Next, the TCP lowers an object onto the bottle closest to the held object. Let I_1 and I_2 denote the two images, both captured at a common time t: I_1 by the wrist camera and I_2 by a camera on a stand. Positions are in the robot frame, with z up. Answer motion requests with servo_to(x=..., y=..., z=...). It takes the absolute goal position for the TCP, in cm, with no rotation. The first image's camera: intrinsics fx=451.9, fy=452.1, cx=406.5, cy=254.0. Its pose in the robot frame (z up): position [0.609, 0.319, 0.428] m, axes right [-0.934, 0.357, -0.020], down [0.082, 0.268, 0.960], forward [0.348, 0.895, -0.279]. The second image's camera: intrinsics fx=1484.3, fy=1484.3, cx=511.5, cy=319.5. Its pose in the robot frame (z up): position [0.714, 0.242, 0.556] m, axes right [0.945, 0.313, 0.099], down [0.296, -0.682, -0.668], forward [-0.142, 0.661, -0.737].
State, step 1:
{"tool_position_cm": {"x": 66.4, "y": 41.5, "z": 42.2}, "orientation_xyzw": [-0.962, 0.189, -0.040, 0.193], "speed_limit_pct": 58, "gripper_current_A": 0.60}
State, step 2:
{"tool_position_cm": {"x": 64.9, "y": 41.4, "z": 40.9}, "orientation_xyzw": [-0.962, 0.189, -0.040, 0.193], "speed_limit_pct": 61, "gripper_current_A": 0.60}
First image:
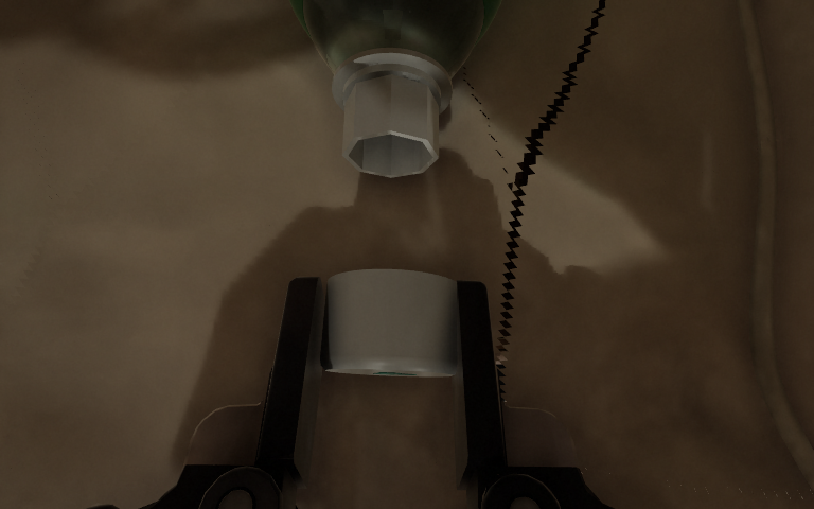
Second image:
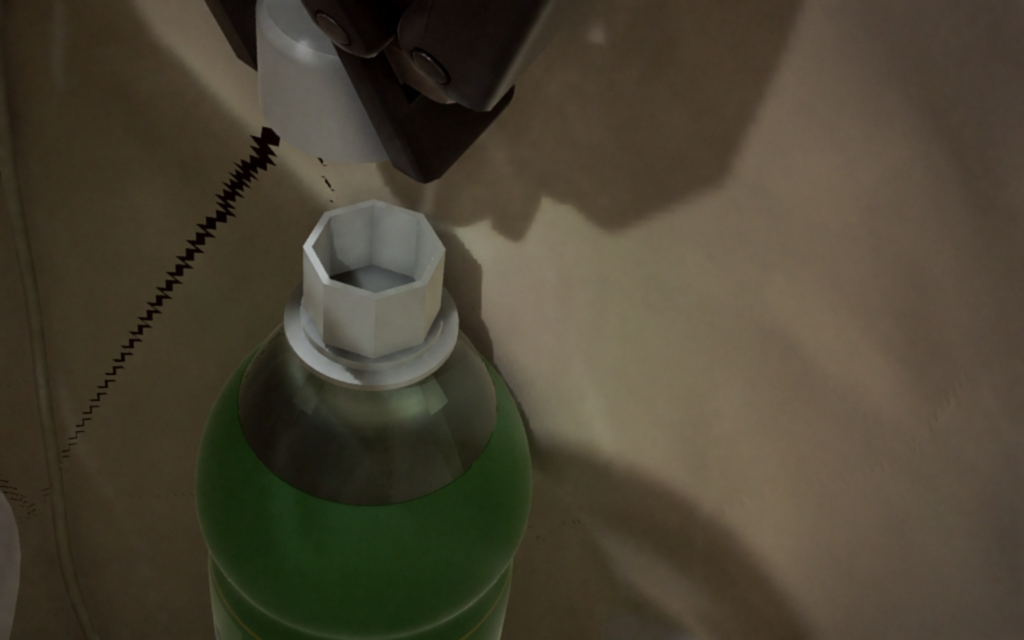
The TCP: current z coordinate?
40.9 cm

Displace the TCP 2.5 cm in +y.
servo_to(x=64.9, y=43.9, z=40.9)

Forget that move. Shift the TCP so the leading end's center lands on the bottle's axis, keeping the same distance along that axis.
servo_to(x=65.2, y=41.7, z=40.9)

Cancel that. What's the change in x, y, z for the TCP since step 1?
{"x": -1.5, "y": -0.1, "z": -1.3}
